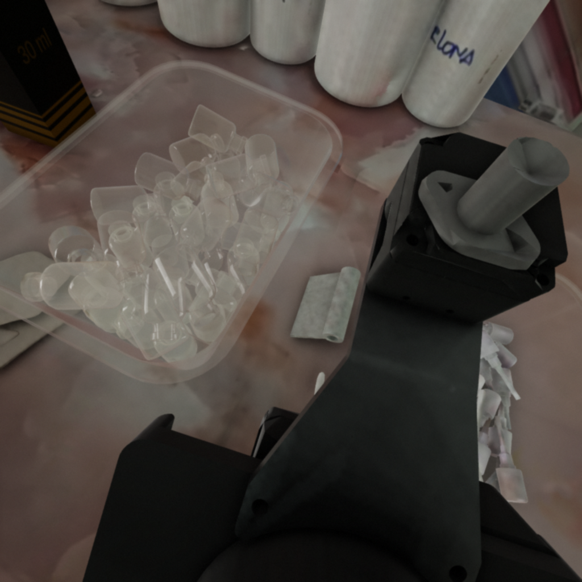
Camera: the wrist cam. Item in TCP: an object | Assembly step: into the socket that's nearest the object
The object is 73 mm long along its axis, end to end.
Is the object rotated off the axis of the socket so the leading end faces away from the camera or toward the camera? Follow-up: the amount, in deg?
Can't tell exactly from this view: somewhere between 25.0° toward and 12.0° away. I'd look again from closer, or from another side.
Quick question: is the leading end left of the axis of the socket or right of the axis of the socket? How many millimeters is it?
left, 0.3 mm
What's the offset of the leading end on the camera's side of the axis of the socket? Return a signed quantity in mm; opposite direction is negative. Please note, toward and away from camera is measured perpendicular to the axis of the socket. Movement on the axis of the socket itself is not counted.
+0.1
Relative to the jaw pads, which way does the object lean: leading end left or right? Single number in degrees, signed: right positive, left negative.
-0.2
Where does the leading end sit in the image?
(322,372)
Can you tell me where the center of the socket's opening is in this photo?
(332,338)
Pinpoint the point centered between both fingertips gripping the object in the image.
(308,429)
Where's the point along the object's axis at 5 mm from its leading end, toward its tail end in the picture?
(320,381)
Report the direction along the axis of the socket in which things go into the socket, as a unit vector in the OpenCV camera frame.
[0.31, -0.84, 0.44]
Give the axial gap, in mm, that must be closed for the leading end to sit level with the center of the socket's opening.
21.4 mm
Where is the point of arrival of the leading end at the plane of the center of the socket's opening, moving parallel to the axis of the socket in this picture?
(332,338)
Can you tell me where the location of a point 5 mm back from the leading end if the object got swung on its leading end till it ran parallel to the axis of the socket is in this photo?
(320,380)
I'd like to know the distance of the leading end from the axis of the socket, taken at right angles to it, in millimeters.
0.3 mm
